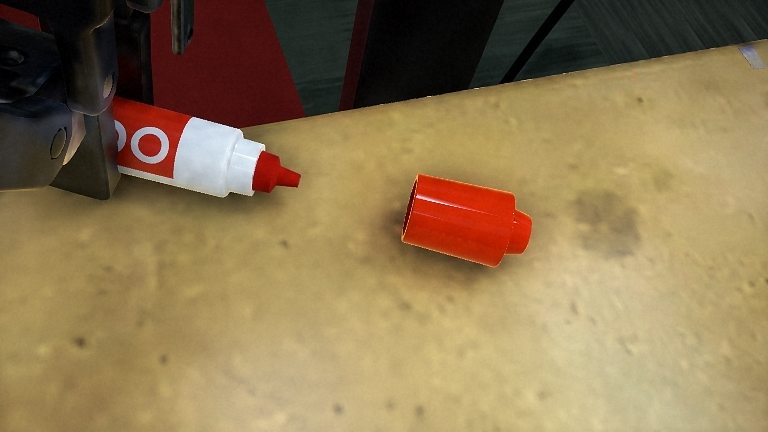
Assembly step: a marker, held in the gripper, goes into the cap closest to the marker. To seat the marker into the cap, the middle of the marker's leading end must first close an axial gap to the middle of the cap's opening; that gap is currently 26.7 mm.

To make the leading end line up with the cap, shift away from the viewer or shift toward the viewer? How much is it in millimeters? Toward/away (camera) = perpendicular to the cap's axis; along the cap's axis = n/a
Can't tell exactly from this view: somewhere between 6.0 mm toward and 8.0 mm away. I'd look again from closer, or from another side.

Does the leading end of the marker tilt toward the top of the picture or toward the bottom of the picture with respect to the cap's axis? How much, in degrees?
down, 1°

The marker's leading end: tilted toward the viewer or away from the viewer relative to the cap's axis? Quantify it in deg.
0°

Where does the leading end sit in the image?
(299, 181)

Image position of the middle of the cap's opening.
(409, 207)

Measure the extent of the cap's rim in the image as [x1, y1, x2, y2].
[402, 179, 416, 235]

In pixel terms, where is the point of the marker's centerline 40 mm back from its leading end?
(132, 138)

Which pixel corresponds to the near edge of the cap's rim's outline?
(411, 208)

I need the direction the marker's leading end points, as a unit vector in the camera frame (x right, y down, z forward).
[0.97, 0.25, 0.04]

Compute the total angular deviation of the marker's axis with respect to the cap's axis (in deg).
1°
